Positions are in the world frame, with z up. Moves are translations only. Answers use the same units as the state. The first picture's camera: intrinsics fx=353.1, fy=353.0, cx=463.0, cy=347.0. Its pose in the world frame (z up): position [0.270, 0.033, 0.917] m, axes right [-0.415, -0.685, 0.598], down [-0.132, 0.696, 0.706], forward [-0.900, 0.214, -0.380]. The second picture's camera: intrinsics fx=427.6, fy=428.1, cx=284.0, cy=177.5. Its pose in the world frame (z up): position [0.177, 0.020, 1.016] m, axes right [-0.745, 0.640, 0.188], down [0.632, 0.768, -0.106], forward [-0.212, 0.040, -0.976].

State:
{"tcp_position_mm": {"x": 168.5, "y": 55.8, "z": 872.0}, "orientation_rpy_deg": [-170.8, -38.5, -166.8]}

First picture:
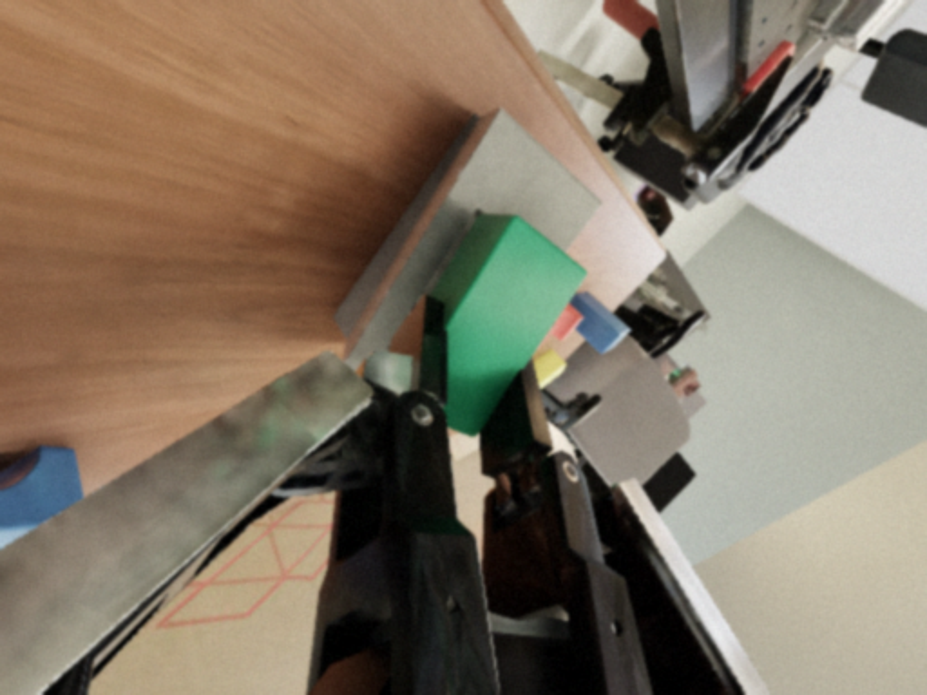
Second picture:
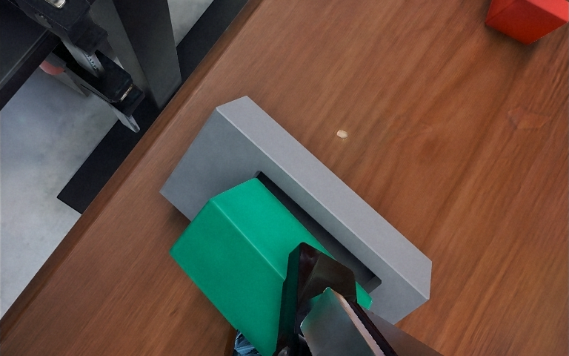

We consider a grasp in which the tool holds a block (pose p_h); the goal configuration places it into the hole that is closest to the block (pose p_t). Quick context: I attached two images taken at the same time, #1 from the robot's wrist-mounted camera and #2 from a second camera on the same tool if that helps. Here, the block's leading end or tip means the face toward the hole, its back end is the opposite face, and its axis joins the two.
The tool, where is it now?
{"x": 168.5, "y": 55.8, "z": 872.0}

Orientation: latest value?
[-170.8, -38.5, -166.8]
